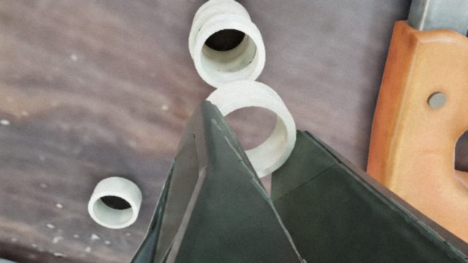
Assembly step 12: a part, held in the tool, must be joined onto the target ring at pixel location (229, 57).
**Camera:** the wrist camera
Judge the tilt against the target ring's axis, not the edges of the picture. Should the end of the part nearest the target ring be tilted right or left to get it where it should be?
right
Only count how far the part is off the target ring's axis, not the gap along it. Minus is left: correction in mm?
-2.3 mm
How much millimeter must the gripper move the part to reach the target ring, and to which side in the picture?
2.3 mm to the left
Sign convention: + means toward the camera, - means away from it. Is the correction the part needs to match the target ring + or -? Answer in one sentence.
The correction is +.
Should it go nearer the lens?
Yes
